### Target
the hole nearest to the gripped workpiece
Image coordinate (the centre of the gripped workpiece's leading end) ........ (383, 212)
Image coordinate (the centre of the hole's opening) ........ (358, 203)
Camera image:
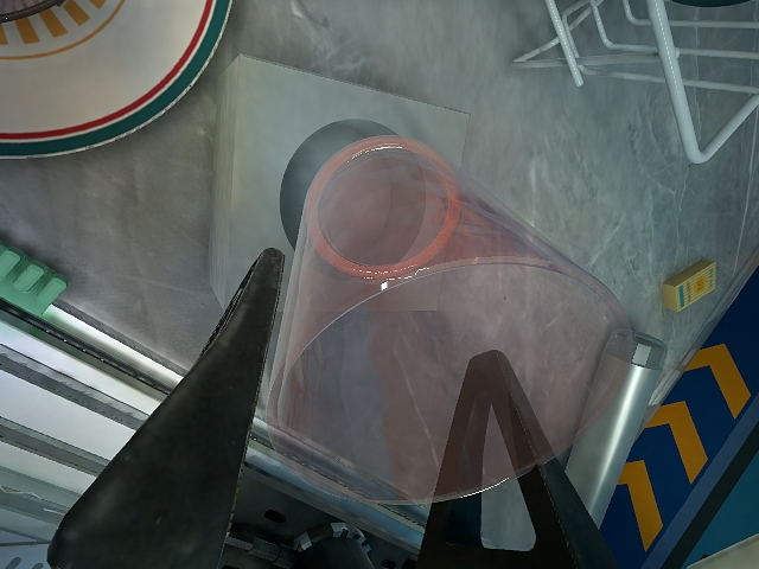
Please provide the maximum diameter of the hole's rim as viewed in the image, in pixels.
162 px
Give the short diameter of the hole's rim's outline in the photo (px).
146 px
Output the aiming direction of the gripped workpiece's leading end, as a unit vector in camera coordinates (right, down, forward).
[-0.16, -0.59, 0.79]
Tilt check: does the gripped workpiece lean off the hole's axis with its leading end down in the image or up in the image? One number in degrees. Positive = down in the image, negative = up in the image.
-24
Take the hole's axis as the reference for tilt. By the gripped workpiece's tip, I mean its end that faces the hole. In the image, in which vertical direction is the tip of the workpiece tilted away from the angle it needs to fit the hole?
Up
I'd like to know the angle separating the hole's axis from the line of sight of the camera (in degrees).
25°
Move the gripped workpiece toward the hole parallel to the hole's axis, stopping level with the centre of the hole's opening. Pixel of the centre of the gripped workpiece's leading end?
(358, 206)
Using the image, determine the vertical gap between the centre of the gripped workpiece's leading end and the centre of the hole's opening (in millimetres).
24 mm
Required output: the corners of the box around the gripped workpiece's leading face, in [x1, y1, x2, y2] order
[304, 134, 459, 275]
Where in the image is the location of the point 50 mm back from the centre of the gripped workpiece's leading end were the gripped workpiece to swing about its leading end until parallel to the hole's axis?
(463, 231)
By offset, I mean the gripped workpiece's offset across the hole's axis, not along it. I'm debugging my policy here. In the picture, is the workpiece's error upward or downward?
Downward
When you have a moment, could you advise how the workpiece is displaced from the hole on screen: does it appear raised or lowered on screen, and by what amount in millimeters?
Lowered, 1 mm
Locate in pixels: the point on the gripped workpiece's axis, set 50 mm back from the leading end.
(411, 290)
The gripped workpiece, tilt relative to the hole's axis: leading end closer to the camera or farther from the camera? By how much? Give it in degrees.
farther, 11°
